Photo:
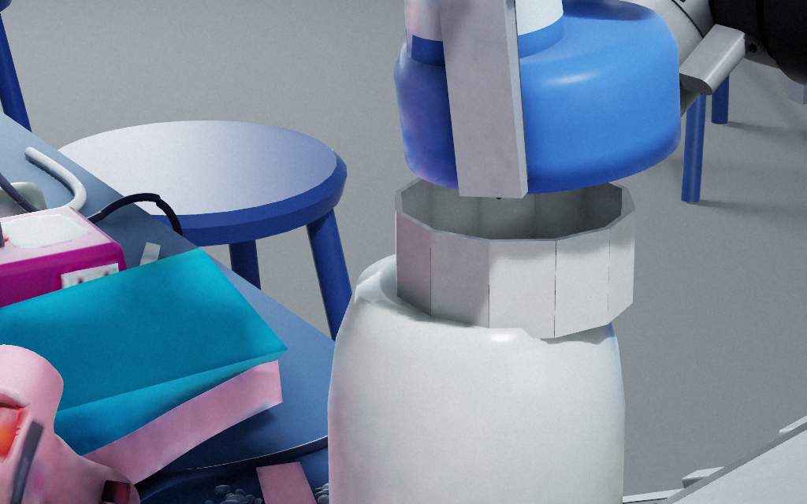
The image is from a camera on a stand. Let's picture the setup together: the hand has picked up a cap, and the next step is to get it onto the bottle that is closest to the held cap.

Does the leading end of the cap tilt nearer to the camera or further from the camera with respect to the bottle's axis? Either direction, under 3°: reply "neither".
neither
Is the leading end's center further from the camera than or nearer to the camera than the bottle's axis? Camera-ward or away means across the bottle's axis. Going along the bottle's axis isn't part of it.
nearer
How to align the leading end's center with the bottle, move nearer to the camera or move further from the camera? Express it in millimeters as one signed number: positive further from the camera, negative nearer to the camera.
+4.9
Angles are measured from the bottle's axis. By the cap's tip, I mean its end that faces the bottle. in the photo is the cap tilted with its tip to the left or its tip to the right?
right
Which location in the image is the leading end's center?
(542, 144)
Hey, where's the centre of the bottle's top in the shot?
(513, 199)
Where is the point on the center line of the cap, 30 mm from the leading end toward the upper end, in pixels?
(530, 11)
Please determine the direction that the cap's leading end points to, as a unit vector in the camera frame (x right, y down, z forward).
[0.11, 0.92, 0.37]
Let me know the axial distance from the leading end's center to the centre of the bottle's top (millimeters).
14.6 mm
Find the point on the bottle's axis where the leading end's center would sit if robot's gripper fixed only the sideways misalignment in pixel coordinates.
(513, 137)
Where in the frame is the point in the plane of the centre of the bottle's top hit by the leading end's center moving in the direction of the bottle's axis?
(541, 207)
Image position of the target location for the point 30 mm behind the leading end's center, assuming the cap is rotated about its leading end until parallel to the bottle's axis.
(544, 9)
